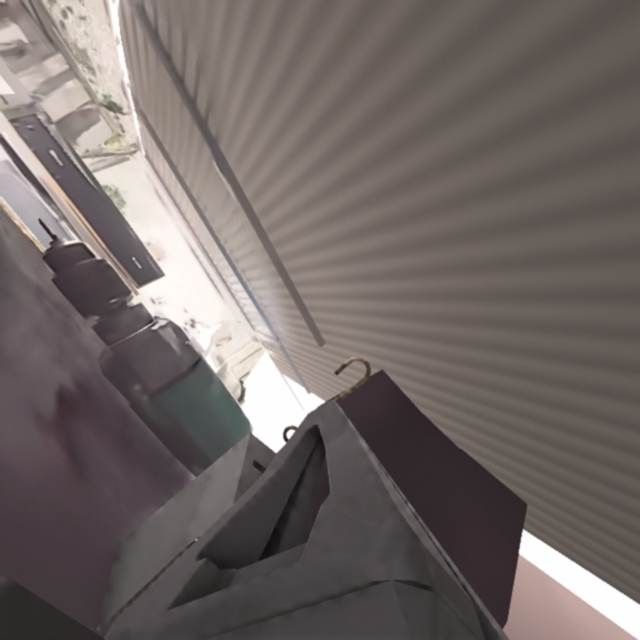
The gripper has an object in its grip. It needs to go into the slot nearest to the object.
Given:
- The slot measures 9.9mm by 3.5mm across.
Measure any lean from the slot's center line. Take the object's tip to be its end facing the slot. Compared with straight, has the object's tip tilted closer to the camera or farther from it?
Closer to the camera.
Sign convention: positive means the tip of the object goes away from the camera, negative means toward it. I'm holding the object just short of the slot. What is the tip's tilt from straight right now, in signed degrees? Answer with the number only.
-8
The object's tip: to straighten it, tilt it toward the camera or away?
Away, by 8°.
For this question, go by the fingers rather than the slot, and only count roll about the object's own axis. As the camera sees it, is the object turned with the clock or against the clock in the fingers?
with
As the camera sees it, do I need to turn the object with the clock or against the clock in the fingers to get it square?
against
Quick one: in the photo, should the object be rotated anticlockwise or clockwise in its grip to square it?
It should be rotated anticlockwise in its grip.
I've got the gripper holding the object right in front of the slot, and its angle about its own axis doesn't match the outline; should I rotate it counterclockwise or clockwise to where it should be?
Rotate it 25° counterclockwise.
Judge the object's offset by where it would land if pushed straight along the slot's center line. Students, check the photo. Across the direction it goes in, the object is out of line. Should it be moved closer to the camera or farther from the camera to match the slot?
Closer
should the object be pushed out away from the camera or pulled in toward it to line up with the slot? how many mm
pulled in toward the camera, 3 mm
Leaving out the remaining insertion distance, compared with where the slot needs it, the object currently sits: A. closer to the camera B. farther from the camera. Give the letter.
B
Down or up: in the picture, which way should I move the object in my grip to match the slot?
down
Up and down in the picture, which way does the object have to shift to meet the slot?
Down
